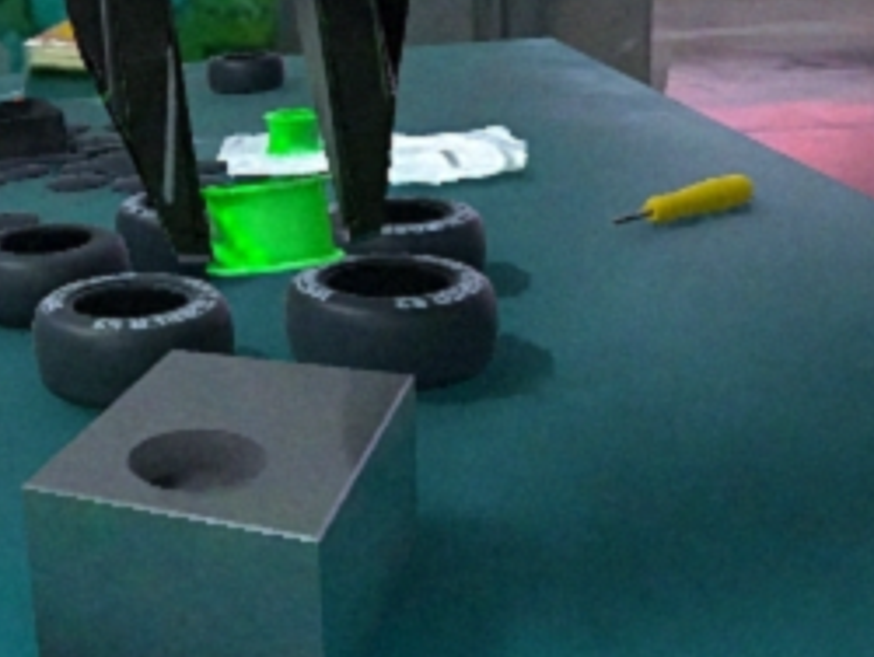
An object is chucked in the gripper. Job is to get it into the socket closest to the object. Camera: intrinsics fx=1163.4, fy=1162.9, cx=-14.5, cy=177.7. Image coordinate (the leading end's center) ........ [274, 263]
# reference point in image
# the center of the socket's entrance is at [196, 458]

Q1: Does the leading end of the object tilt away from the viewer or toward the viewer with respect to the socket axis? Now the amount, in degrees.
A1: 11° toward
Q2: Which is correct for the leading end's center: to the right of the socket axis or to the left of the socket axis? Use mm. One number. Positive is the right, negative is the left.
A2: 13.3
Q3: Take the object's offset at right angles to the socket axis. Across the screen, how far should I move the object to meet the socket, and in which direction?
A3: 13.3 mm to the left
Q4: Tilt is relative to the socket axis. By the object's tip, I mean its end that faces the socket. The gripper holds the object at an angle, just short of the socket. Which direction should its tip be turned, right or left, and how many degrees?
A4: Left, 4 degrees
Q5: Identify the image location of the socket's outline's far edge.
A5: [197, 428]
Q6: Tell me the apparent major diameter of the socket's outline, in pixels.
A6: 140
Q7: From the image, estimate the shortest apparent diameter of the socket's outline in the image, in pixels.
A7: 62
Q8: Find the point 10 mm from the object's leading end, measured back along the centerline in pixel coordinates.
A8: [265, 197]
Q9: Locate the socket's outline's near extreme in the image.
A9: [196, 491]
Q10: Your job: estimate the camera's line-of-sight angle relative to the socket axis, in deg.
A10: 64
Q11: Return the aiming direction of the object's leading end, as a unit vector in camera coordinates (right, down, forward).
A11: [0.14, 0.99, 0.00]
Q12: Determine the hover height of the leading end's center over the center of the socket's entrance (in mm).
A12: 30.9
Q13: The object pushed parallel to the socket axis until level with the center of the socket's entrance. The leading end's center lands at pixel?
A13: [284, 455]
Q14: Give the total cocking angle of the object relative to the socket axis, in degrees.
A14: 12
